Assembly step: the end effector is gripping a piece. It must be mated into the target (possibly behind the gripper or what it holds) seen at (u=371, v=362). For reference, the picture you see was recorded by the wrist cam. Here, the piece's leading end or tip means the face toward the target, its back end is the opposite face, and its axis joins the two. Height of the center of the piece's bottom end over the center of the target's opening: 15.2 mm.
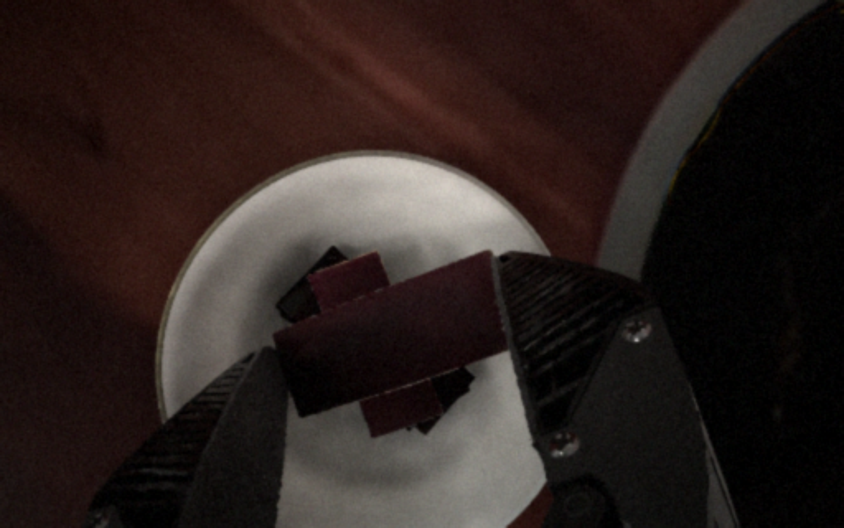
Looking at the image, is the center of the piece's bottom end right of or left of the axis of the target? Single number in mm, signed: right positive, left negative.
6
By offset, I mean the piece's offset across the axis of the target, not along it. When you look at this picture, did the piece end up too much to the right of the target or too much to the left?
right
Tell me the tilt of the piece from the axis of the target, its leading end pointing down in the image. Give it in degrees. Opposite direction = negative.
-5
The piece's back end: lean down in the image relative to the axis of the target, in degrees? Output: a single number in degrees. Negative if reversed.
5
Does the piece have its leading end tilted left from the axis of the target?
no
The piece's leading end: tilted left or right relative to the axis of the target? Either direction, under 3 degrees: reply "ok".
right
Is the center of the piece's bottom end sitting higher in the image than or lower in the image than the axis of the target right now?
higher
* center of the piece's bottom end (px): (395, 336)
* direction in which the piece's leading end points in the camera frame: [0.19, -0.06, 0.98]
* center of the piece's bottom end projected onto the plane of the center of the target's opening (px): (393, 332)
